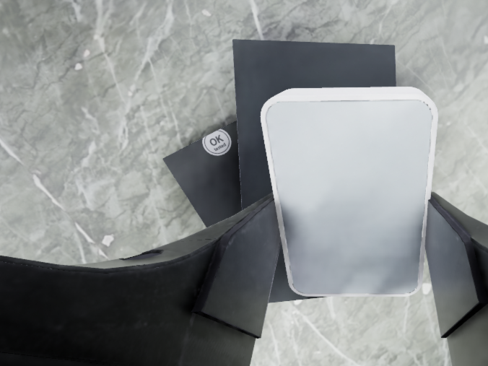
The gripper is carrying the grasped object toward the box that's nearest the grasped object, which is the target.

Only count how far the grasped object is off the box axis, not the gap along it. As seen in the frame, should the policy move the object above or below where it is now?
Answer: Above

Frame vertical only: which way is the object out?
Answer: Toward the bottom

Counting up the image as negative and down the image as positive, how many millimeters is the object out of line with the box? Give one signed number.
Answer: +10.0 mm

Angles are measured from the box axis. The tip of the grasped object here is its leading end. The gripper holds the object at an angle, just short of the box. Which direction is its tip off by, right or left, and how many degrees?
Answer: Right, 10 degrees

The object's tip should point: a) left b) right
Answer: a

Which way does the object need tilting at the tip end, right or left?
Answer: Left

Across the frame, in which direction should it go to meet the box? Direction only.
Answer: left

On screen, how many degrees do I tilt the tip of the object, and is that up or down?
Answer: 25°, down

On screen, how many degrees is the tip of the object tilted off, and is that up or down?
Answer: 25°, up
